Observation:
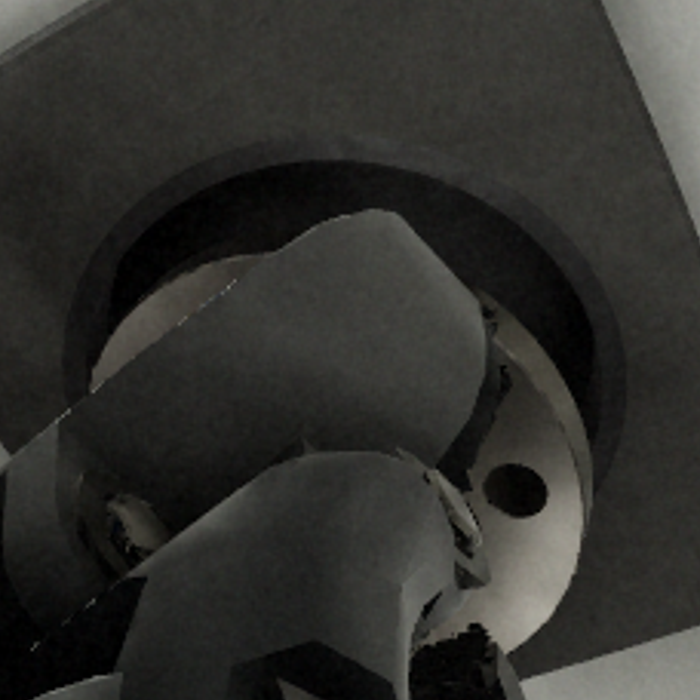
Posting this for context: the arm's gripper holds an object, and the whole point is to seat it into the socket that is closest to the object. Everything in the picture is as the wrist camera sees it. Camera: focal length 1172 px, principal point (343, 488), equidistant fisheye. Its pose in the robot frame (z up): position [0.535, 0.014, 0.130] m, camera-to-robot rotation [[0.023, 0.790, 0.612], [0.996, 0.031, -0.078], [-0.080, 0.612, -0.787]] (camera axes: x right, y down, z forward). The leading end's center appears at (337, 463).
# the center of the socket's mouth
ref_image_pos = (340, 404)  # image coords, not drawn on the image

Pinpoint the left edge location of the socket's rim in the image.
(85, 368)

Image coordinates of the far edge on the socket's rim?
(313, 593)

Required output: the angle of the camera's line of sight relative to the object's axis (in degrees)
39

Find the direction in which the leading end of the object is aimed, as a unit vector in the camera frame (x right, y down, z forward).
[0.29, -0.58, 0.76]

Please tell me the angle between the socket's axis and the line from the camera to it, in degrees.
34

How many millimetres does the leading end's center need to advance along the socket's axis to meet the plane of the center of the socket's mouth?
10.8 mm

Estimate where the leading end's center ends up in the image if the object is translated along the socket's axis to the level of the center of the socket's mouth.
(345, 409)

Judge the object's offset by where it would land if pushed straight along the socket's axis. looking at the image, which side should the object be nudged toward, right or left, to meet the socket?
left

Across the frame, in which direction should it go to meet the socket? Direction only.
left

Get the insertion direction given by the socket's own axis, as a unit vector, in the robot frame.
[0.00, 0.00, -1.00]

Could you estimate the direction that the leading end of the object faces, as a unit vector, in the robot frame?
[0.02, 0.22, -0.98]

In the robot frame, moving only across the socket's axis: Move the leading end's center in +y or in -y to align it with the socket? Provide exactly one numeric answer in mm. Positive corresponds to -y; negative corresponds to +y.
0.6

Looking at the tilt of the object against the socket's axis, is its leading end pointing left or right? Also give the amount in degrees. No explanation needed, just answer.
12° right

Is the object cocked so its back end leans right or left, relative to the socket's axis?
Left

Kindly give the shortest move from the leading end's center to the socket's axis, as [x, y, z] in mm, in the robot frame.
[-0.7, -0.6, 0.0]
